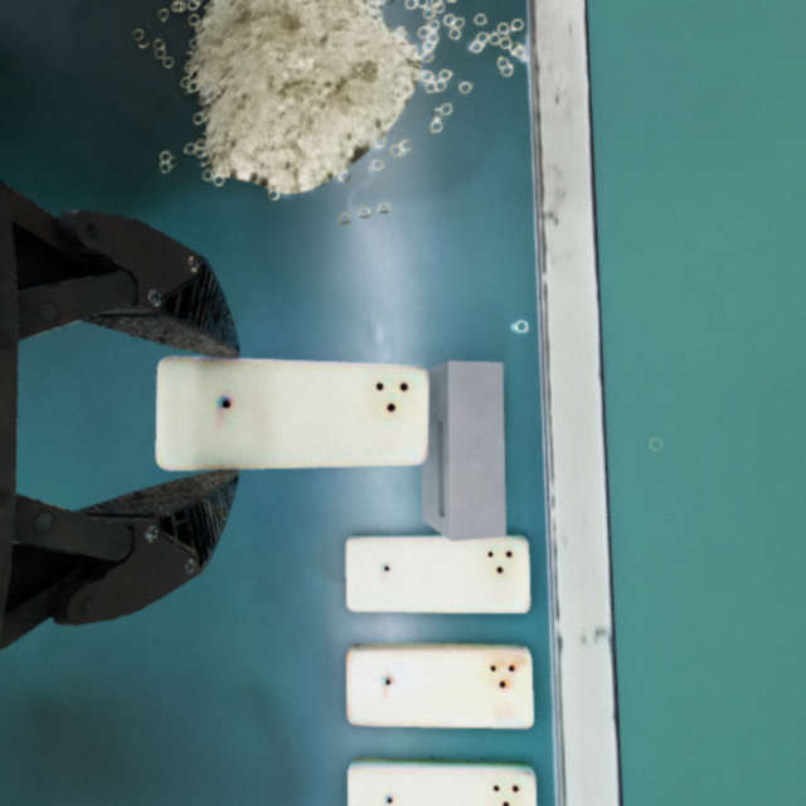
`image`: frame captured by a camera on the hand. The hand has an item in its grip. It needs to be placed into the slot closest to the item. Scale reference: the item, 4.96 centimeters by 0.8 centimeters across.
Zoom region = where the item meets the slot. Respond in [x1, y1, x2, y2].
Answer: [40, 200, 480, 640]
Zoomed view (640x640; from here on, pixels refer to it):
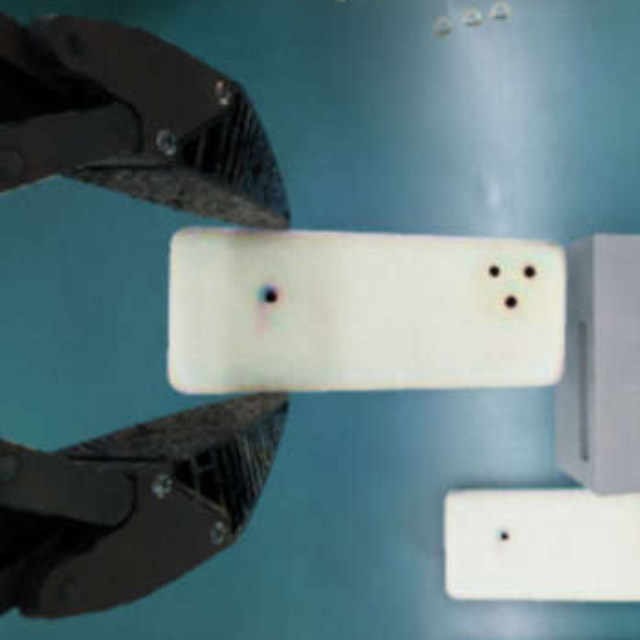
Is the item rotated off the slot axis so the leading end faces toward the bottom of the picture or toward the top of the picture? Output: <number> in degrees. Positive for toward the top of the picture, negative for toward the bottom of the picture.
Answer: -1
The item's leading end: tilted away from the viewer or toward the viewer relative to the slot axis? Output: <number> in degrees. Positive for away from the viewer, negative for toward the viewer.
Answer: 0
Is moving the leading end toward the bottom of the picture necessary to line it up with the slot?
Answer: yes
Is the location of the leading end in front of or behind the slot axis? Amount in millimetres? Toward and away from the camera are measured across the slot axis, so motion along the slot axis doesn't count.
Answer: in front, 11 mm
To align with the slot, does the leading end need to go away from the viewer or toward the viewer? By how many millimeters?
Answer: away, 11 mm
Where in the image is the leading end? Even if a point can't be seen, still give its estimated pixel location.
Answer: (563, 312)
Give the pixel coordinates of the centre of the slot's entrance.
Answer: (583, 390)
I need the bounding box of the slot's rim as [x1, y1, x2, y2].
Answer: [578, 321, 588, 462]
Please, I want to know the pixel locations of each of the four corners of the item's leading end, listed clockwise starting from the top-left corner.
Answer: (560, 248), (567, 246), (565, 379), (558, 376)
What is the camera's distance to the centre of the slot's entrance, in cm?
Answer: 23.0 cm
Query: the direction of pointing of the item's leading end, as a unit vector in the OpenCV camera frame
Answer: [0.97, 0.02, 0.26]
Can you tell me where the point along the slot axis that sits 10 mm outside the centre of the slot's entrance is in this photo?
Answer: (557, 391)
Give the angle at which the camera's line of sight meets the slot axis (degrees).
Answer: 70°
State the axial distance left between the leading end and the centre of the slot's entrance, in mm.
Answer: 11 mm
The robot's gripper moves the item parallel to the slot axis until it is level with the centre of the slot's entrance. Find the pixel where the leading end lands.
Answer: (591, 312)
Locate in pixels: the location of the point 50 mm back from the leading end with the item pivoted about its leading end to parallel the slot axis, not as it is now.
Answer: (417, 313)
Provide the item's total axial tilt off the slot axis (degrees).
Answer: 1°
